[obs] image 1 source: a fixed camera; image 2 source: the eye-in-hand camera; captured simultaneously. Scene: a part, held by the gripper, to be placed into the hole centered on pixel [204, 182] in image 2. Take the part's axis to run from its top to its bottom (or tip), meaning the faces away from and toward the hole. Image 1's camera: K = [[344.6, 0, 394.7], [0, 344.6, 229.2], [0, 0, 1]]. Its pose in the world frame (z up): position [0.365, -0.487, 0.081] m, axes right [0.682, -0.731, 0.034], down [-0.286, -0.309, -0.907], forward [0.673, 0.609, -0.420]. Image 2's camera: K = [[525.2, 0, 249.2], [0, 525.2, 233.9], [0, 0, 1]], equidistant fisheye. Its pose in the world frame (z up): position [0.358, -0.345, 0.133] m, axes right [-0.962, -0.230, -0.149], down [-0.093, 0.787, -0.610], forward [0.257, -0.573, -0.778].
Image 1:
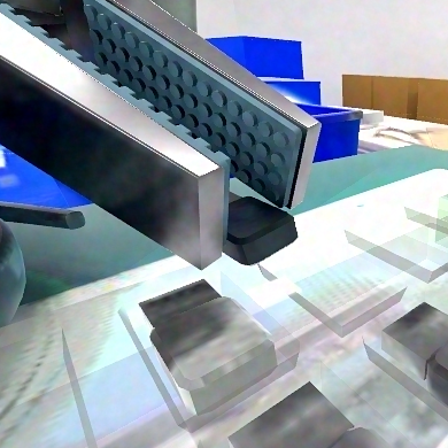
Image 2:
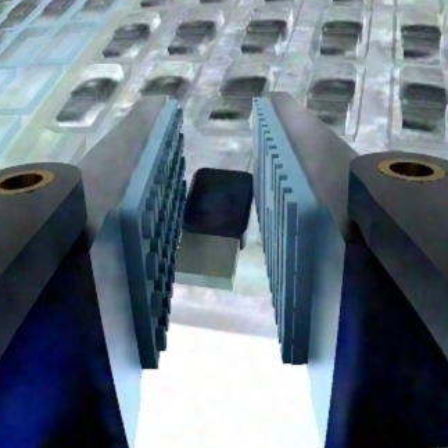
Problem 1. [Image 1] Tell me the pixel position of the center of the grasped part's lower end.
(241, 234)
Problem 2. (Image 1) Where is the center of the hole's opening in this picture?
(327, 270)
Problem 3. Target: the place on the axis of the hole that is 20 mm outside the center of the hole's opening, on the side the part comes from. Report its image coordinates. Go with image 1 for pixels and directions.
(323, 188)
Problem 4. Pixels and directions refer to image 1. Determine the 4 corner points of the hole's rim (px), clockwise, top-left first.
(252, 258), (318, 234), (411, 284), (341, 326)
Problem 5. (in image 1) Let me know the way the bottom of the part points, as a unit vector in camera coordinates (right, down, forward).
[0.04, 0.84, 0.54]
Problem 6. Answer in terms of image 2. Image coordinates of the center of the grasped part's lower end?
(216, 235)
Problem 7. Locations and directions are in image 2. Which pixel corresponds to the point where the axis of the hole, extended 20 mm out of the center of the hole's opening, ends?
(186, 123)
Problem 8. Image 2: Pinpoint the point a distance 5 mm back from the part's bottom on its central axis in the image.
(214, 221)
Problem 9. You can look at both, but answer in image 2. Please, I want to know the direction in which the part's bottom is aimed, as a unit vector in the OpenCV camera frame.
[-0.01, 0.62, 0.79]
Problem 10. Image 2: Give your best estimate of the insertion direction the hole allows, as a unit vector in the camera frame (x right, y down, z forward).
[0.15, 0.61, 0.78]
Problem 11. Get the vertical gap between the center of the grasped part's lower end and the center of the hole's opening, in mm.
5.4 mm
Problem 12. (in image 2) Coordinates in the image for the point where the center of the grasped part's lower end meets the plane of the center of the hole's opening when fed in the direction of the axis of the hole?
(220, 250)
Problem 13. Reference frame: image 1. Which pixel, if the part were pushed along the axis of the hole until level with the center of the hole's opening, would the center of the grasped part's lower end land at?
(245, 254)
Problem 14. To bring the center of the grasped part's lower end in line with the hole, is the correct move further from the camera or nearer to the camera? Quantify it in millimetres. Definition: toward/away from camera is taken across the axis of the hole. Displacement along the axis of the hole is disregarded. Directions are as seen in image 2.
Further, 22.6 mm
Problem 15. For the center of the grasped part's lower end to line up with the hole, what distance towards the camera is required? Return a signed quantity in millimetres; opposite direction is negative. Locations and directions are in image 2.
-22.6
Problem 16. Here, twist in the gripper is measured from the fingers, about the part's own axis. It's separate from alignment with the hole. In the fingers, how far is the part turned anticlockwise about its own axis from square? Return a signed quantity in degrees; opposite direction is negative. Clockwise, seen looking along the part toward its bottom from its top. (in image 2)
-11
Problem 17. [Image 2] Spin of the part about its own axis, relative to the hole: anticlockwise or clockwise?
Anticlockwise
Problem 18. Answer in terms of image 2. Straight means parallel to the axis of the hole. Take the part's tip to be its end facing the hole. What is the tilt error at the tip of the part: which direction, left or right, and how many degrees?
Left, 9°
